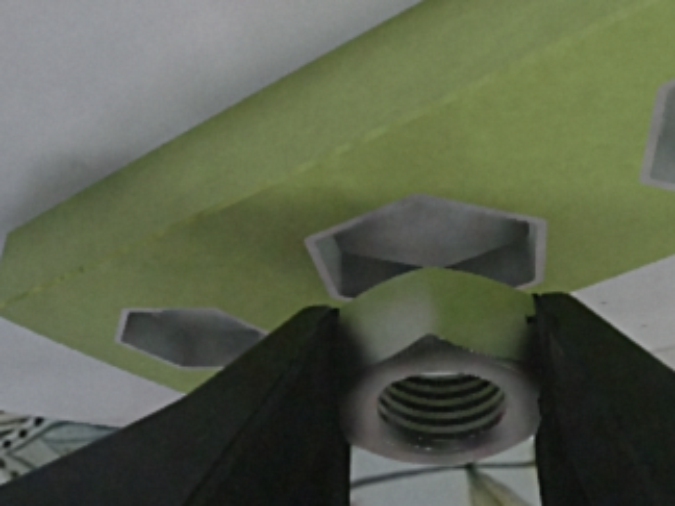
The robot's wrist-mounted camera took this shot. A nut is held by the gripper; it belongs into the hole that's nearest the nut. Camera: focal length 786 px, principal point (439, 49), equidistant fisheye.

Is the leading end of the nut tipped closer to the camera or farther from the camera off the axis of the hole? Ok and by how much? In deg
Farther, 17°
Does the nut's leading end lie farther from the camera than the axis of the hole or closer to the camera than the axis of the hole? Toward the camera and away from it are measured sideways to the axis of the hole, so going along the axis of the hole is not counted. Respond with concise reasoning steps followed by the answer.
Leading end at (437, 334), hole at (431, 263)
Gap along the axis ≈ 11.4 mm
Pushed straight in, it lands at (433, 252)
Its miss has a component of 11.0 px closer to the camera
Scale that way ≈ 3.6 px/mm
Offset = 11.0 / 3.6 = 3.1 mm
Answer: Closer
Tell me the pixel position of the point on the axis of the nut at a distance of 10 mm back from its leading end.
(440, 401)
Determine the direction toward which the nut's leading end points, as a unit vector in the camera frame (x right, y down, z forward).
[-0.03, -0.50, 0.87]
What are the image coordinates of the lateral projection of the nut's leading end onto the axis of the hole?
(435, 343)
